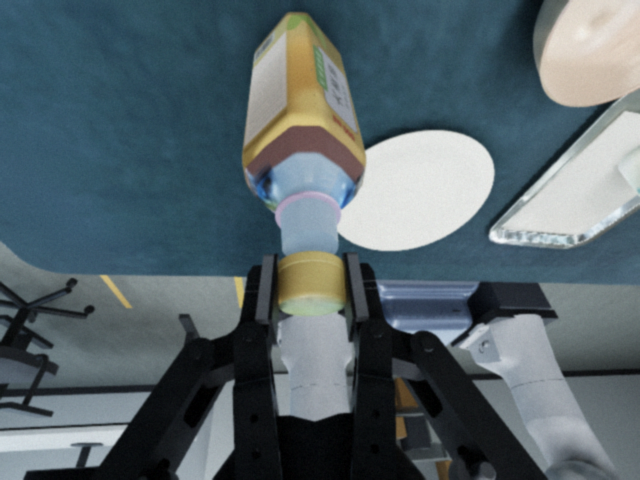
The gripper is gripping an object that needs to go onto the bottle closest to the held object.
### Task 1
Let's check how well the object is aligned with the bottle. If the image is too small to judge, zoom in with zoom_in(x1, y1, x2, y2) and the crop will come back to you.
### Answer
zoom_in(250, 220, 370, 340)
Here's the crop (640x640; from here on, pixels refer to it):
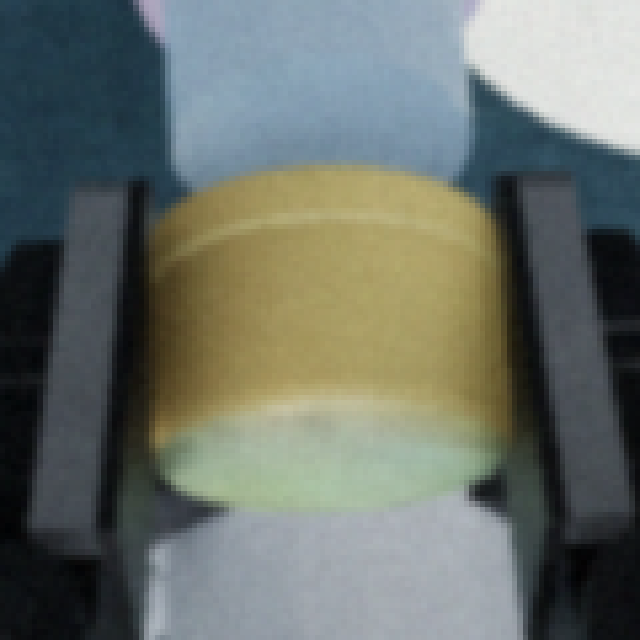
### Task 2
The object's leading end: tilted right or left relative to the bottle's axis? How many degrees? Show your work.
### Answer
Leading end at (323, 244)
20 mm back along its center line: (330, 454)
If it were straight, that would be at (333, 441)
The difference has a component of 3.6 px left
At about 11.66 px/mm, that's 3.6 / 11.66 = 0.3 mm
Its tail end leans asin(0.3 / 20) = 1° that way, so its leading end points right
=> Right, 1°
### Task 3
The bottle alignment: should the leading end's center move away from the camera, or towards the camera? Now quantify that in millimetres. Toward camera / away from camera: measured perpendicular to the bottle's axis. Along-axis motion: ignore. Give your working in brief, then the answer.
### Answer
Leading end at (323, 244), bottle at (321, 148)
Gap along the axis ≈ 4.2 mm
Pushed straight on, it lands at (321, 206)
Its miss has a component of 57.9 px away from the camera
Scale that way ≈ 6.29 px/mm
Offset = 57.9 / 6.29 = 9.2 mm
=> Towards, 9.2 mm
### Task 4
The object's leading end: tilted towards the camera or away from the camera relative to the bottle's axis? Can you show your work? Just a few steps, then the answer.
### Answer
If it were straight, the object would be seen about 57° from end-on
It's seen about 65° from end-on
Its tail end leans 65 - 57 = 8° away from the camera, so its leading end points towards the camera
=> Towards
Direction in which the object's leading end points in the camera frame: [-0.05, -0.87, 0.50]
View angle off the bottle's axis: 54°
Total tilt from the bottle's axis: 8°
